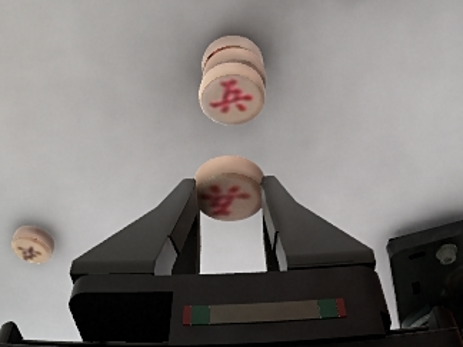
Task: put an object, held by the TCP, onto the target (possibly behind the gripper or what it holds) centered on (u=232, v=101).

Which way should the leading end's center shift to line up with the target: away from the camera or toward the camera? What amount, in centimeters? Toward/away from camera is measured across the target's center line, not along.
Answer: Toward, 1.2 cm
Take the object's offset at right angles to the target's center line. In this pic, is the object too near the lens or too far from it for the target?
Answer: Too far
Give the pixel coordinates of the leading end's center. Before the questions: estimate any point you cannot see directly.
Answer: x=229, y=179
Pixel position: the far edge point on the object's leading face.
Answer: x=230, y=203
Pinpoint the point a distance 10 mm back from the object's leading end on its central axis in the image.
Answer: x=229, y=199
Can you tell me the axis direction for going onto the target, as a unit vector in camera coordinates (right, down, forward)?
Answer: [-0.08, -0.64, 0.76]
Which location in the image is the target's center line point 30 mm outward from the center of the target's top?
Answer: x=232, y=150
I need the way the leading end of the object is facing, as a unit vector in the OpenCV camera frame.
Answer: [-0.08, -0.66, 0.75]
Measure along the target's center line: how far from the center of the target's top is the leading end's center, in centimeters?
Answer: 3.2 cm
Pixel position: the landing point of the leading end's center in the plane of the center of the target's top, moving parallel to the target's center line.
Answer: x=229, y=126
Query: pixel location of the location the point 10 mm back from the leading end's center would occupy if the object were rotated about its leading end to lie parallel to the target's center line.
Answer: x=229, y=199
